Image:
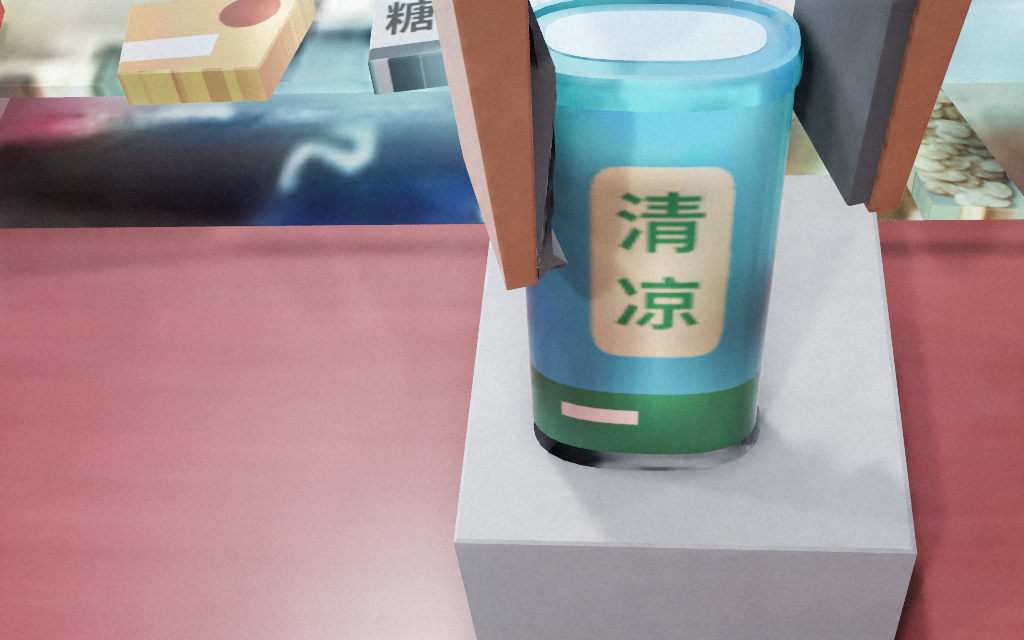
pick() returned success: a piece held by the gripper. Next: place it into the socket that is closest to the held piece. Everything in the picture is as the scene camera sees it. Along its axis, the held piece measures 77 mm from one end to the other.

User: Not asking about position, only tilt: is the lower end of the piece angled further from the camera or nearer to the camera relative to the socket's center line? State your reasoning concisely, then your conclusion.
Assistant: If it were straight, the piece would be seen about 36° from end-on
It's seen about 41° from end-on
Its rear end leans 41 - 36 = 5° further from the camera, so its lower end points nearer to the camera
=> Nearer
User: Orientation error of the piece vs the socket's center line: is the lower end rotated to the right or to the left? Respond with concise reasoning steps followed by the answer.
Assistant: Lower end at [643, 407]
50 mm back along its center line: [650, 187]
If it were straight, that would be at [637, 209]
The difference has a component of 13.3 px to the right
At about 6.76 px/mm, that's 13.3 / 6.76 = 2.0 mm
Its rear end leans asin(2.0 / 50) = 2° that way, so its lower end points to the left
=> Left
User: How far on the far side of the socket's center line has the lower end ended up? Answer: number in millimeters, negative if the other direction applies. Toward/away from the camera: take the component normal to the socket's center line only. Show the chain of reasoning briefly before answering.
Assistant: Lower end at [643, 407], socket at [645, 418]
Gap along the axis ≈ 3.5 mm
Pushed straight in, it lands at [643, 418]
Its miss has a component of 0.6 px nearer to the camera
Scale that way ≈ 4.62 px/mm
Offset = 0.6 / 4.62 = 0.1 mm
=> -0.1
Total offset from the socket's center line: 0.4 mm
